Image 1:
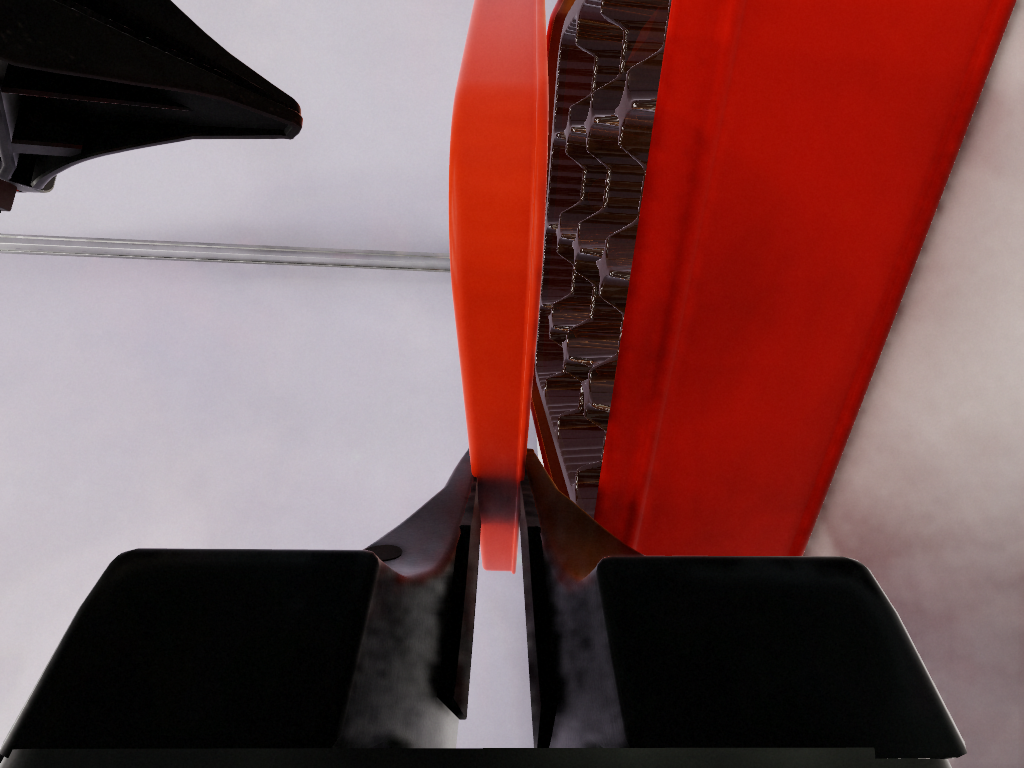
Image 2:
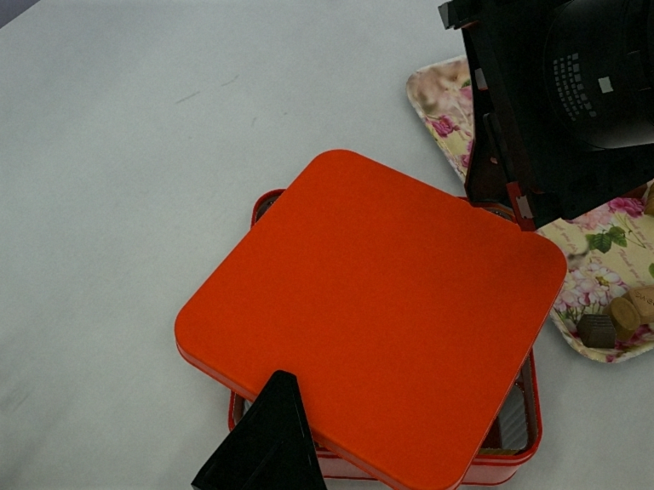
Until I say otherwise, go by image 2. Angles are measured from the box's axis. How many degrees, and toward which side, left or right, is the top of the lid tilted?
2 degrees, left
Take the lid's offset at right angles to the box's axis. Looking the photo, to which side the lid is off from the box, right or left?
Left
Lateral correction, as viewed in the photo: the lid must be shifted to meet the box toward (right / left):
Right
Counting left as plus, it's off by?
6.7 mm
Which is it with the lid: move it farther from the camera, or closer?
Move it farther from the camera, 3.0 mm.
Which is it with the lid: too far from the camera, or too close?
Too close to the camera, 3.0 mm.
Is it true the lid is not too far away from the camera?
Yes
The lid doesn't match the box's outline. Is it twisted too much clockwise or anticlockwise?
clockwise
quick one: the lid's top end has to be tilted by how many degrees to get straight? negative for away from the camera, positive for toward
+5°
